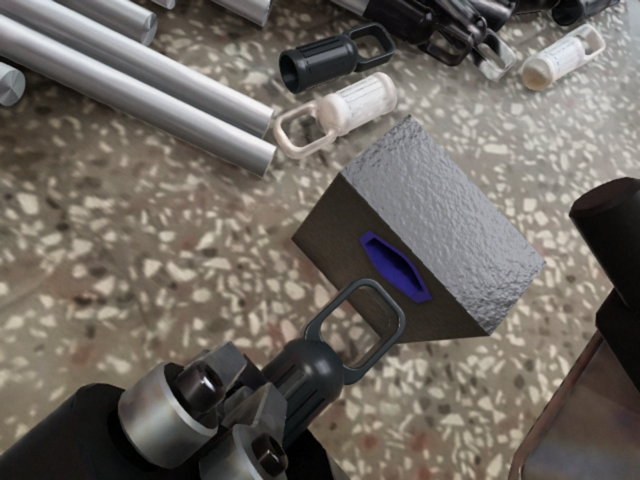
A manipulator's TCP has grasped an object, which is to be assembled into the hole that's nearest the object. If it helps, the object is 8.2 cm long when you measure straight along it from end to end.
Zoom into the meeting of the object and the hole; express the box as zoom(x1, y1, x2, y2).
zoom(260, 160, 540, 440)
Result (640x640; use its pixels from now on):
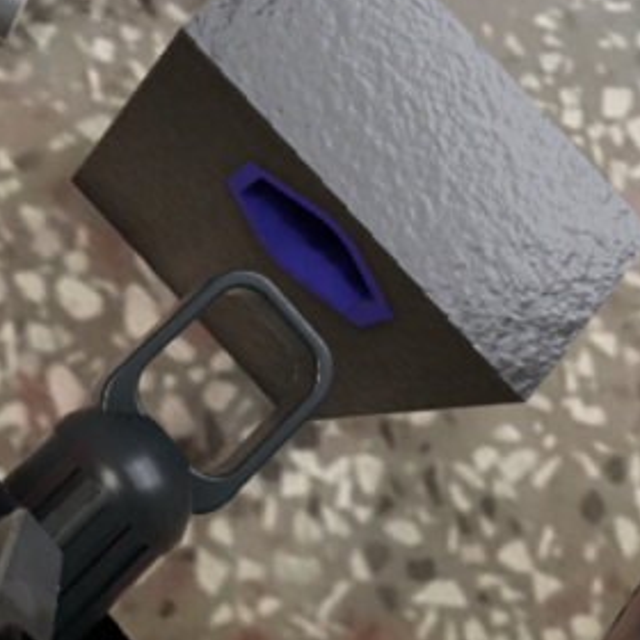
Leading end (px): (288,313)
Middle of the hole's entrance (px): (306,246)
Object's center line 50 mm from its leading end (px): (76,521)
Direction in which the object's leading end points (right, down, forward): [0.72, -0.62, 0.30]
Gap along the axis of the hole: 17.0 mm
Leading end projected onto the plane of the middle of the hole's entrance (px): (348,250)
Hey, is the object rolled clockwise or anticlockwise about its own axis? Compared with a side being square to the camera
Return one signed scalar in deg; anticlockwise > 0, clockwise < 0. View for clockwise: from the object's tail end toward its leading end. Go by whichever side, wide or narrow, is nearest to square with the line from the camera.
-11
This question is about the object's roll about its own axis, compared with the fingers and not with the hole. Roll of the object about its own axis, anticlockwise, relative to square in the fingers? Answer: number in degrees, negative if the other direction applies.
5
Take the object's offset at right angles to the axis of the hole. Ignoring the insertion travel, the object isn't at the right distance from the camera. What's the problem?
It's too close to the camera.
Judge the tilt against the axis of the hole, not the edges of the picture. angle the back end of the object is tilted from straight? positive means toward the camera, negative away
-4°
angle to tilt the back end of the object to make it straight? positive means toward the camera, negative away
+4°
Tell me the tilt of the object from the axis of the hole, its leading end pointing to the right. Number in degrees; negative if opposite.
2
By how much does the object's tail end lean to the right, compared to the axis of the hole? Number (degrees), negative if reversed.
-2
